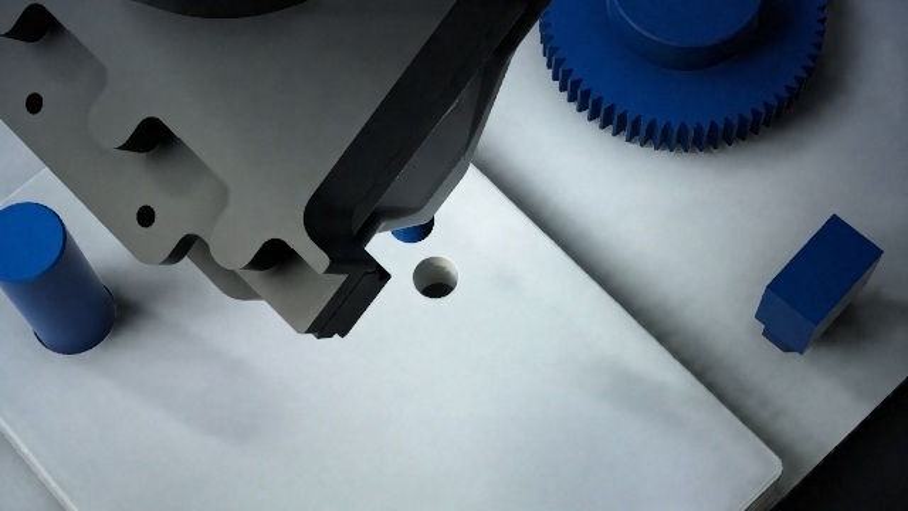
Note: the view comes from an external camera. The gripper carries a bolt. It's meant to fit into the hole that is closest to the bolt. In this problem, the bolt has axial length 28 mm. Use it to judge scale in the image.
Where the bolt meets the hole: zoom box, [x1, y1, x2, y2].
[270, 200, 500, 430]
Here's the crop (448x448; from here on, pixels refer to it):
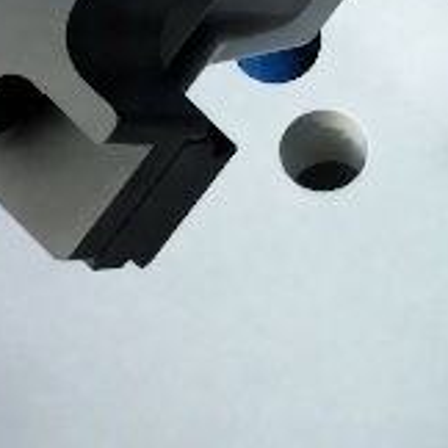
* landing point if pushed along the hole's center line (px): [296, 181]
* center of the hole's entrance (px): [324, 149]
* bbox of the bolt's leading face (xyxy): [232, 3, 321, 84]
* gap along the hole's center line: 33.9 mm
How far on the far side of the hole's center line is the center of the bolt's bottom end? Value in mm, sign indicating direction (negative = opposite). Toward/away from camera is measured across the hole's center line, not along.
-3.1
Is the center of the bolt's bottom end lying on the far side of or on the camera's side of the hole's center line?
camera's side
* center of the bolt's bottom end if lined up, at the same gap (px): [307, 9]
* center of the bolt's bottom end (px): [276, 43]
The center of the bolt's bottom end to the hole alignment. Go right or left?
right
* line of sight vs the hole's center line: 23 degrees
